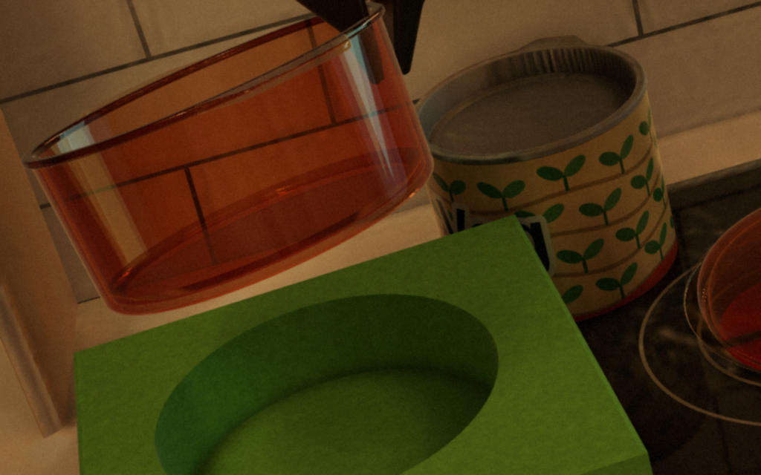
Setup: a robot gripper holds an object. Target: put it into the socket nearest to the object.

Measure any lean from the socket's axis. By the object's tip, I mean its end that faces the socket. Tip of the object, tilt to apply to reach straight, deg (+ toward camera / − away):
-16°

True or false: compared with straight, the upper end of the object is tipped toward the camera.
False

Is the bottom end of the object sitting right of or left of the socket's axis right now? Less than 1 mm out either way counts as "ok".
ok

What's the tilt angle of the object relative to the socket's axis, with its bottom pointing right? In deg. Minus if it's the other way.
6

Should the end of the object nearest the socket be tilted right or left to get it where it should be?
left
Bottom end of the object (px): (272, 238)
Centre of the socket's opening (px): (324, 392)
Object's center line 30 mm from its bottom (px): (217, 115)
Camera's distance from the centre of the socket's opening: 42.7 cm
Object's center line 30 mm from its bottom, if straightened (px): (234, 120)
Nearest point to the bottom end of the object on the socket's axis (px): (274, 237)
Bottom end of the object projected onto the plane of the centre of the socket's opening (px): (322, 392)
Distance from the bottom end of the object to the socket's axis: 0 mm
